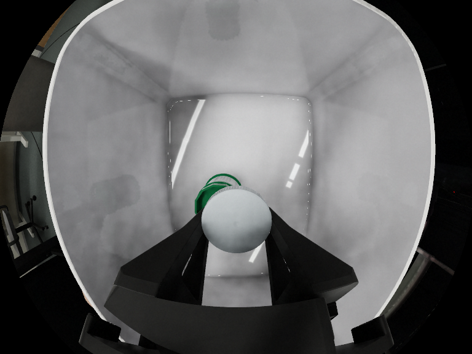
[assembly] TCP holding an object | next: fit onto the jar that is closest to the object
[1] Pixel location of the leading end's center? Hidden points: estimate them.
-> [236, 218]
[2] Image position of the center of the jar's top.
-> [217, 208]
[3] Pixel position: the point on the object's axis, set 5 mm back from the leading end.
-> [236, 221]
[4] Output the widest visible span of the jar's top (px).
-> 49 px
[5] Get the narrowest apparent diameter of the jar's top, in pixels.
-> 45 px
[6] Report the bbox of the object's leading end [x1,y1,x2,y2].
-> [204, 185, 269, 246]
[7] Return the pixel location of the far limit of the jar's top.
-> [214, 230]
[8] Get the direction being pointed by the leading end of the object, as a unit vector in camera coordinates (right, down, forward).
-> [0.01, -0.12, 0.99]
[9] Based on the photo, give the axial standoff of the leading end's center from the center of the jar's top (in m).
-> 0.0166 m
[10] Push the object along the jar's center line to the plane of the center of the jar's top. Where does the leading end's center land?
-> [236, 209]
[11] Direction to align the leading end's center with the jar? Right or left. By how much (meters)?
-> left, 0.0133 m
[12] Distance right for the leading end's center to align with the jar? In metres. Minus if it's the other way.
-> -0.0133
